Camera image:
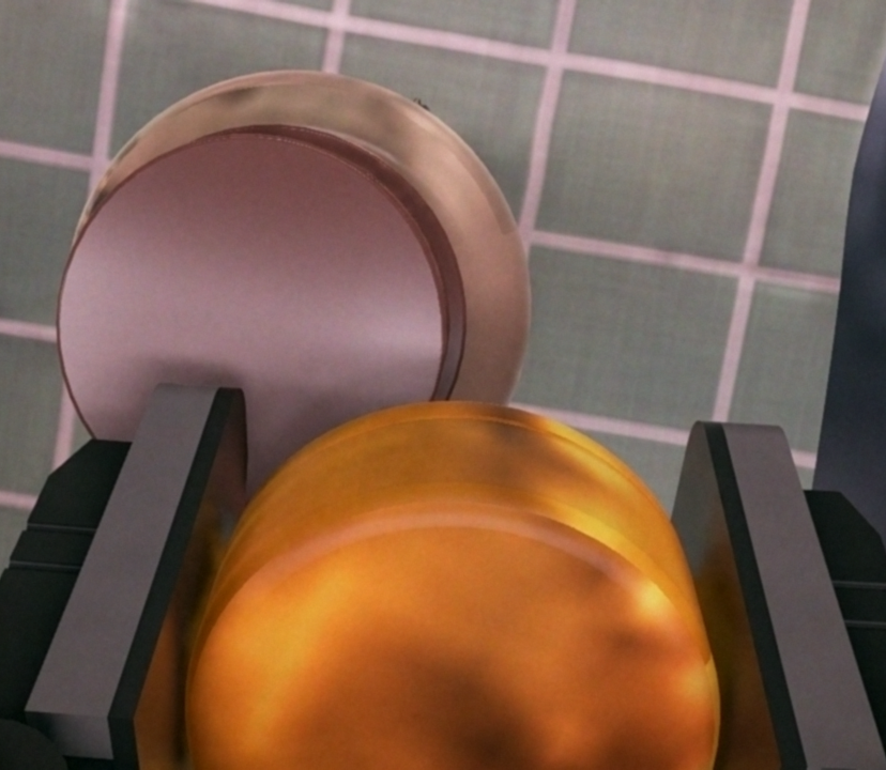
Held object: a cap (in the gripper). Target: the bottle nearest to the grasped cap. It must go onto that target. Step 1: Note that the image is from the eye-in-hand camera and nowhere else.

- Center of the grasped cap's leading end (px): (454, 619)
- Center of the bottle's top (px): (250, 333)
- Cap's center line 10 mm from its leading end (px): (452, 688)
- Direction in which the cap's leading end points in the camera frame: [0.02, -0.36, 0.93]
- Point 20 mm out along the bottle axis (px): (207, 355)

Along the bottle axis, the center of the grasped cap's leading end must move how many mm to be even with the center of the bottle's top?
Unclear from nearly end-on: probably 0 to 11 mm. A side view would help.
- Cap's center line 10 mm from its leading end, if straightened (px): (454, 659)
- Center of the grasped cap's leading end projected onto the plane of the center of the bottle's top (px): (453, 592)

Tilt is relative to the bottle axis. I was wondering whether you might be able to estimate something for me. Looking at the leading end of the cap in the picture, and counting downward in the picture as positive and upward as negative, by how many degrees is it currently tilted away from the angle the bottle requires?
-14°

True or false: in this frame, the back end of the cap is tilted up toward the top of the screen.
False

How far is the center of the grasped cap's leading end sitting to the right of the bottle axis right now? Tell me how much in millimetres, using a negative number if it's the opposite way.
+18

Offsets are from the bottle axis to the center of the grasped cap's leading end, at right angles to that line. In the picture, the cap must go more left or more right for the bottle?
More left

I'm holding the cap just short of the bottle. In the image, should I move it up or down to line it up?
up

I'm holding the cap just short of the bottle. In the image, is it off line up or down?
down
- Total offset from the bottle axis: 29 mm
